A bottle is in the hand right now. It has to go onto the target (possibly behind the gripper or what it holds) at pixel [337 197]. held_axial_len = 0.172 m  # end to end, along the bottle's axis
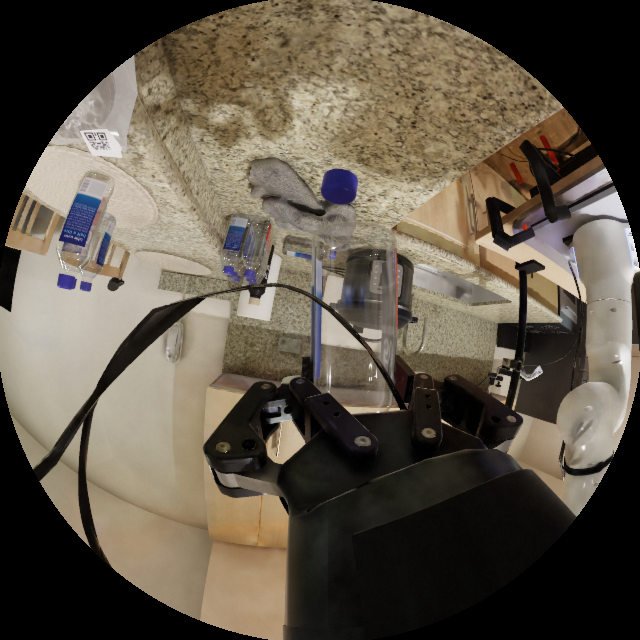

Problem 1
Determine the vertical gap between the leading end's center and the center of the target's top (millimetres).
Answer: 34 mm
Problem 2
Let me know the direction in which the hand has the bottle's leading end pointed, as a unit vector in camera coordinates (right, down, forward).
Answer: [0.01, -1.00, -0.02]
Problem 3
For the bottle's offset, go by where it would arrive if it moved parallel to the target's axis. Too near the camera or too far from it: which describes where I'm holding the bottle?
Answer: Too near the camera.
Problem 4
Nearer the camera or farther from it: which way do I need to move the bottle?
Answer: Farther from it.
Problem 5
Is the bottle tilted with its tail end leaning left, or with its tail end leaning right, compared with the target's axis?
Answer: Right
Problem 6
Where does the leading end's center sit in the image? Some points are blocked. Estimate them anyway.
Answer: (353, 233)
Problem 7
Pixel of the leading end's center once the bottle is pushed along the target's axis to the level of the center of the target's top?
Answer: (357, 198)
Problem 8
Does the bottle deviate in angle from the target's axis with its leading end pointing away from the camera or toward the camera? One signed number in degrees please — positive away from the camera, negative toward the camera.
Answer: -4.4
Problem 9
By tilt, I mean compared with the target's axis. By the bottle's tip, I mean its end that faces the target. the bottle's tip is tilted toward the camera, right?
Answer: yes
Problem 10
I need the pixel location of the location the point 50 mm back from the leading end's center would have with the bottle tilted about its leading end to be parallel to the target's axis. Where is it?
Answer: (344, 295)
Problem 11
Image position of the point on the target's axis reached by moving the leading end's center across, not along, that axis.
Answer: (331, 231)
